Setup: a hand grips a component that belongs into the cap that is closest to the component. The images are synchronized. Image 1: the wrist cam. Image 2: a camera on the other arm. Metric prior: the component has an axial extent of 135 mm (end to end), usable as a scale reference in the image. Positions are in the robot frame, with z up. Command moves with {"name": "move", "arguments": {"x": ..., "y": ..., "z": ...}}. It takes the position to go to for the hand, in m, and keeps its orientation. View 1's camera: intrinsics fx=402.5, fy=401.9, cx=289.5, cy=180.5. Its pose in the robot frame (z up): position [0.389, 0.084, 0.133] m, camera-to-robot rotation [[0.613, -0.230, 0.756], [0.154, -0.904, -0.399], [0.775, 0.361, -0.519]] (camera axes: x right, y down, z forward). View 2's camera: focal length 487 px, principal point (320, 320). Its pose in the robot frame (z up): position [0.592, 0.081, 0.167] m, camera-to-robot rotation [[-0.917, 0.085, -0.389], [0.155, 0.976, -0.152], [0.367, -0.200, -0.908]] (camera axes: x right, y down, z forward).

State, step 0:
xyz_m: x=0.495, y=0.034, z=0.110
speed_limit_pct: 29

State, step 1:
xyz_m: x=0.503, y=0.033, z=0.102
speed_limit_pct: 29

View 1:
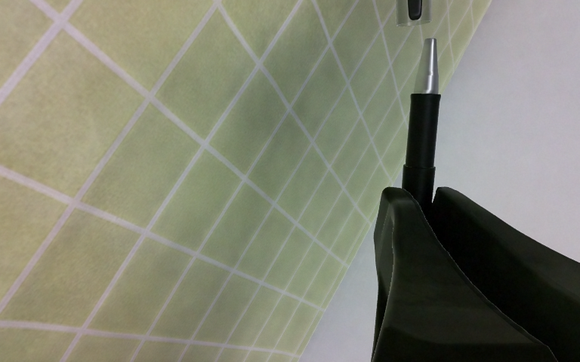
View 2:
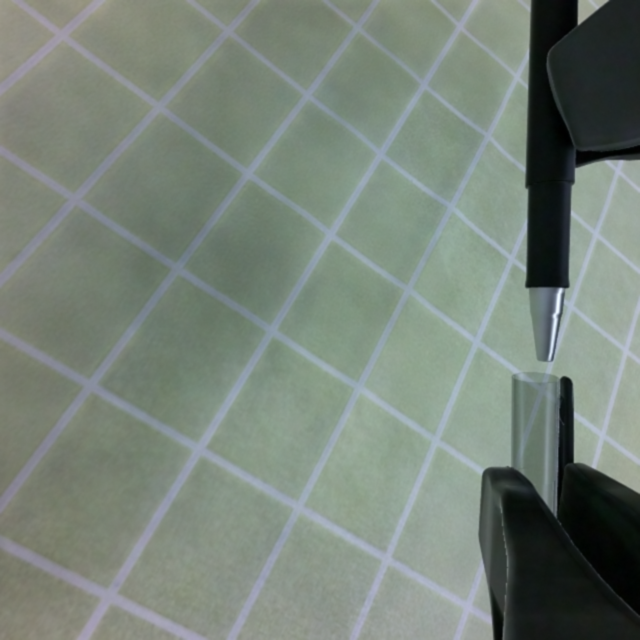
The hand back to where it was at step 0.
{"name": "move", "arguments": {"x": 0.495, "y": 0.034, "z": 0.110}}

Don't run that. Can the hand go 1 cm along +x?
{"name": "move", "arguments": {"x": 0.513, "y": 0.033, "z": 0.102}}
